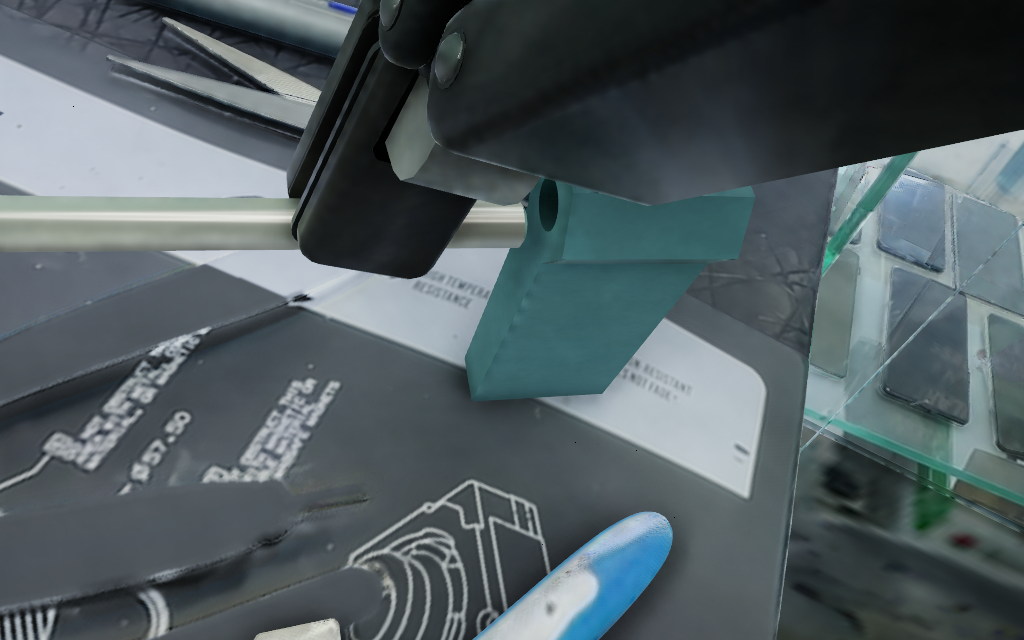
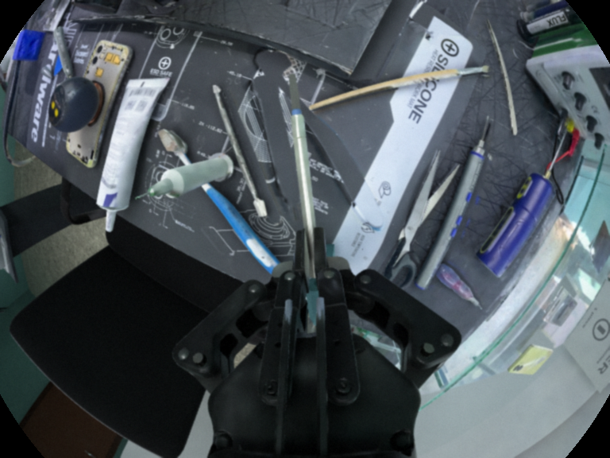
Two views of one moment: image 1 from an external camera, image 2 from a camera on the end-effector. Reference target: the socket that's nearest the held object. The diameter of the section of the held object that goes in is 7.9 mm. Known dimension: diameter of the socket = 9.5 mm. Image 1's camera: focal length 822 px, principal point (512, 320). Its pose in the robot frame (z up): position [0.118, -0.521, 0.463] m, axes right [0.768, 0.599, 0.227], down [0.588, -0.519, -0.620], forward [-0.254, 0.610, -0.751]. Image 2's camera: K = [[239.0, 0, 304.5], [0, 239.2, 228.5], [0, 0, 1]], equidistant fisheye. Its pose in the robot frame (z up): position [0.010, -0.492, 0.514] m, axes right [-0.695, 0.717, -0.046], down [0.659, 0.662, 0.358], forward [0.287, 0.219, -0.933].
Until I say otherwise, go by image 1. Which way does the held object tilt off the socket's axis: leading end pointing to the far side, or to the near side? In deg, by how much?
0°
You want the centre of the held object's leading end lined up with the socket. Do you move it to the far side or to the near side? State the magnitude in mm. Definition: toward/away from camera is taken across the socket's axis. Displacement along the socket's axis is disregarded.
Far side, 1.1 mm
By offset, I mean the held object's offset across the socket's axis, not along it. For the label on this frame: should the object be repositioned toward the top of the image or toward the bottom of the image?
Top
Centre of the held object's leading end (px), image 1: (521, 224)
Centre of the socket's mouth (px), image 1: (548, 203)
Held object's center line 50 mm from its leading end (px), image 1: (204, 223)
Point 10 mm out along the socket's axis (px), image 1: (492, 202)
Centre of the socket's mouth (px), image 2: (320, 282)
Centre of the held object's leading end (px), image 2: (315, 276)
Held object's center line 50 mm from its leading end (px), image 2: (307, 208)
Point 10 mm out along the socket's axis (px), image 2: (319, 271)
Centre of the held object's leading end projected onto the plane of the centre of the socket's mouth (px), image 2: (315, 281)
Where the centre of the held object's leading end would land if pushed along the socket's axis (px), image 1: (550, 224)
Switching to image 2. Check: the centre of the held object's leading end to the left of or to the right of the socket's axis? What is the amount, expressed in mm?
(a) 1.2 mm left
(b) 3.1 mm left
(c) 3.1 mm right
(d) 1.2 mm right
b
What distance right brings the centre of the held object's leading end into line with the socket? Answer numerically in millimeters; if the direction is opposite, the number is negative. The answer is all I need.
3.1
